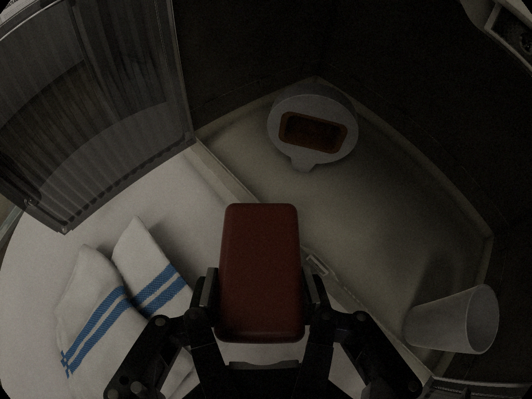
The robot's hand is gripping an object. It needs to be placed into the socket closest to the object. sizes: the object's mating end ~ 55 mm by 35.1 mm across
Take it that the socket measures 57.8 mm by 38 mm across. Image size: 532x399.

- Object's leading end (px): (261, 211)
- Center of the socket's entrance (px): (312, 133)
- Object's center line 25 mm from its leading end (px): (260, 239)
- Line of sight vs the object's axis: 57°
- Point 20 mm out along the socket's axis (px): (310, 146)
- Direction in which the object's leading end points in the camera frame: [0.00, -0.80, 0.60]
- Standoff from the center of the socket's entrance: 101 mm

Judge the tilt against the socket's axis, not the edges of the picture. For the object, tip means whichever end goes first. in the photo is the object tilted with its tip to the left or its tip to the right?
left

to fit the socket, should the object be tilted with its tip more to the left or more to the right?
right

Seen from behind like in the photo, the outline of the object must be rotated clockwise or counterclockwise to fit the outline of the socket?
clockwise

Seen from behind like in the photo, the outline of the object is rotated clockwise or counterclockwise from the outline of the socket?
counterclockwise

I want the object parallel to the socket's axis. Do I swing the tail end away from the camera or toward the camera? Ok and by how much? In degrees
Away, 7°

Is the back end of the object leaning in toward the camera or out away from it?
toward

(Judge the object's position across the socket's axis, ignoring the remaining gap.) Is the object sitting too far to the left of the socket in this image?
Yes

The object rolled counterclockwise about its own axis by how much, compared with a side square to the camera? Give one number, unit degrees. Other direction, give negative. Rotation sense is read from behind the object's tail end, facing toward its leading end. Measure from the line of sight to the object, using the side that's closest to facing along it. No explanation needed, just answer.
+1
